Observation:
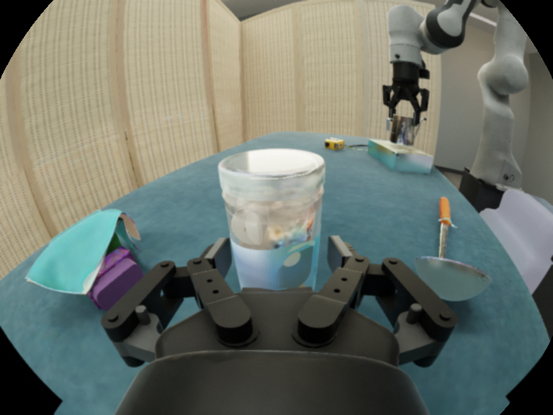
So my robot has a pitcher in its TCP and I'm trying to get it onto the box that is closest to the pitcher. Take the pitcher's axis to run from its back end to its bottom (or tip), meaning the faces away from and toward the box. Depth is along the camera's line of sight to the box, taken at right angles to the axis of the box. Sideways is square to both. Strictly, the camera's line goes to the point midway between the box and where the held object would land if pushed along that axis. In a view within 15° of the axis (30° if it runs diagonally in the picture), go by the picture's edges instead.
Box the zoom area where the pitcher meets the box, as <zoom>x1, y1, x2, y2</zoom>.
<zoom>370, 70, 480, 180</zoom>
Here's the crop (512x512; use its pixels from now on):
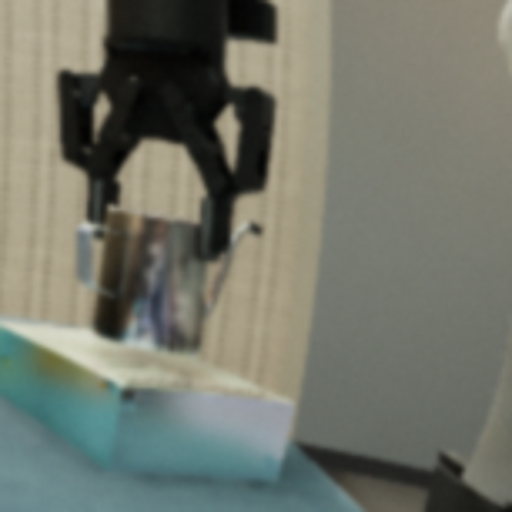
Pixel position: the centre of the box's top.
[133, 355]
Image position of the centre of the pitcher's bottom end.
[145, 341]
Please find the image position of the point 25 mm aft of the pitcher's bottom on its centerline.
[150, 301]
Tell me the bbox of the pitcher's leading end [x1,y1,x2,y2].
[91, 329, 199, 356]
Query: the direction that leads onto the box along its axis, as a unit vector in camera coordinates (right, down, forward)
[0.03, 0.89, 0.46]
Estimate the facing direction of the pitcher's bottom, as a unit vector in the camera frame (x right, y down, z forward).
[0.03, 0.88, 0.47]
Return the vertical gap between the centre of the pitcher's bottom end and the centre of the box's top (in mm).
9.9
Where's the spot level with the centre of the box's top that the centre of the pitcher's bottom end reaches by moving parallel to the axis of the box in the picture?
[143, 357]
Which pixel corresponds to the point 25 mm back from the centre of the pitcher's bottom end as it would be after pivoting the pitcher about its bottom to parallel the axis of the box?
[150, 301]
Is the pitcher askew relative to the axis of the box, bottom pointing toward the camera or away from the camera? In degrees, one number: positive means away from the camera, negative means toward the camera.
+1
